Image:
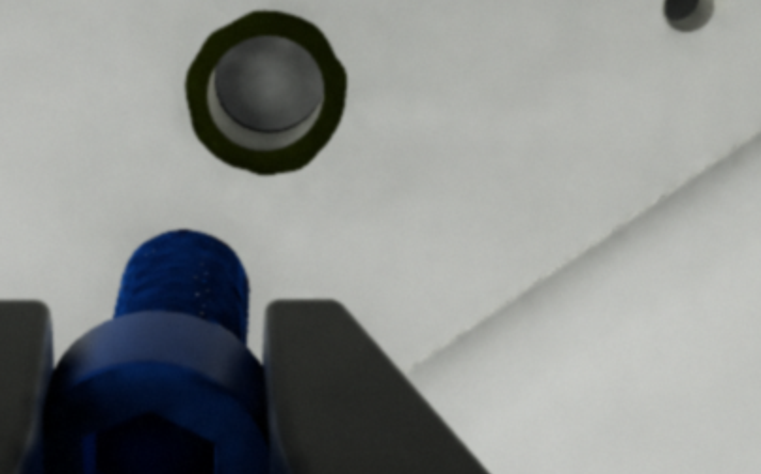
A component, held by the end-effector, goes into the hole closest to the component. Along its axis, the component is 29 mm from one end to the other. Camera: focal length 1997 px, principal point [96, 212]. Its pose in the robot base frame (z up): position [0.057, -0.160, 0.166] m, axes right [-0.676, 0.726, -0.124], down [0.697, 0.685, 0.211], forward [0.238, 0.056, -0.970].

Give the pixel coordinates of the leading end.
[185, 286]
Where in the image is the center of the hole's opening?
[265, 94]
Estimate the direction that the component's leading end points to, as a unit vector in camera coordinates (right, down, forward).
[0.10, -0.32, 0.94]
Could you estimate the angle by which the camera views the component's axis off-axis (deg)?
21 degrees
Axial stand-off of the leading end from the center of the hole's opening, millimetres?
Can't tell exactly from nearly end-on: roughly 24 to 40 mm. A look from the side would settle it.
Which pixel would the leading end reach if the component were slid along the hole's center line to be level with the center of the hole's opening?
[213, 202]
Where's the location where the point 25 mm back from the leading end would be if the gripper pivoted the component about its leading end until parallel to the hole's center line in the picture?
[147, 403]
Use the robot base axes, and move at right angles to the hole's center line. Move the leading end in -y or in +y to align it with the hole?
-y
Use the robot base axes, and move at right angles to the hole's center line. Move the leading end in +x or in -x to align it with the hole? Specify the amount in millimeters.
-x, 8.9 mm
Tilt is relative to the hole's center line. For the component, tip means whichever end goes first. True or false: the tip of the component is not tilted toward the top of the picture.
False
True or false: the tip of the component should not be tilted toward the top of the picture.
True
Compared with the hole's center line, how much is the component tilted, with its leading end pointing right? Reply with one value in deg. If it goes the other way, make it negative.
-1
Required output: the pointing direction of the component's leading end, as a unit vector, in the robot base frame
[-0.07, -0.09, -0.99]
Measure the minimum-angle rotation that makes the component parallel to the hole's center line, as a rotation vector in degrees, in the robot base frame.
[5, -4, 0]
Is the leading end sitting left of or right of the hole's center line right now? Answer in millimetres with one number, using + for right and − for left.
-3.9
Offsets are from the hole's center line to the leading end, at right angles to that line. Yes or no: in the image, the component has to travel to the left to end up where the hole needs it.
No
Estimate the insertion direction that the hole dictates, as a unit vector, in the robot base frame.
[0.00, 0.00, -1.00]
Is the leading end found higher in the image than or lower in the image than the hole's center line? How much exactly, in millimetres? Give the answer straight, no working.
Lower, 8.6 mm
